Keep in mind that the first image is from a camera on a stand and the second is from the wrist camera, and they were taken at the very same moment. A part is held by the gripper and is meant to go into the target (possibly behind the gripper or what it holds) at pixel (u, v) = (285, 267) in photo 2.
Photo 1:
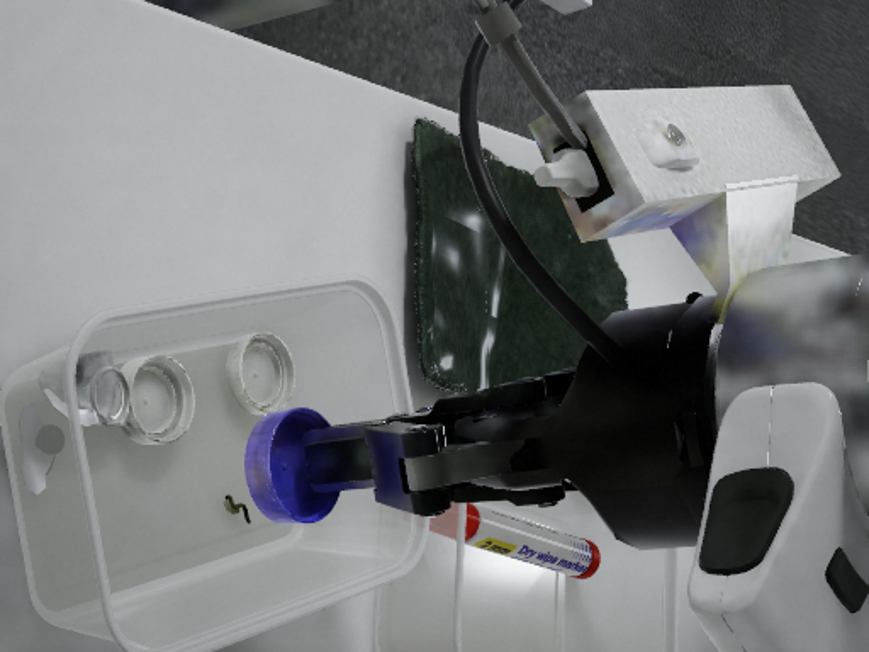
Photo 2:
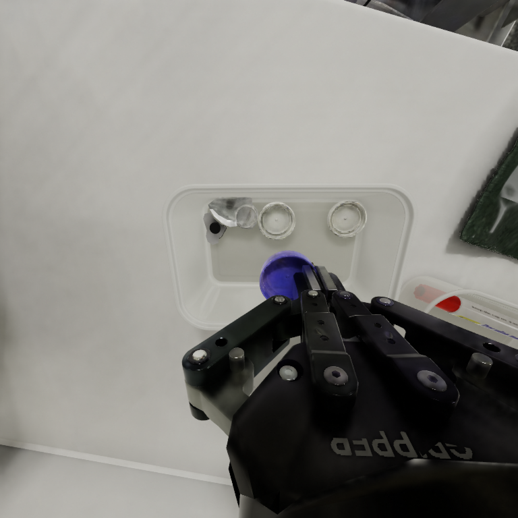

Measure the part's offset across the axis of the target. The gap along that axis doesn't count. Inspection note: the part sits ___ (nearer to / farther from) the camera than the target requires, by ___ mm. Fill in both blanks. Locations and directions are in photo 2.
Farther from, 5 mm
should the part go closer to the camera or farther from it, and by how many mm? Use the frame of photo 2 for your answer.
closer to the camera, 5 mm
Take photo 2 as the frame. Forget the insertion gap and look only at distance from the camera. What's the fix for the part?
Move it toward the camera.
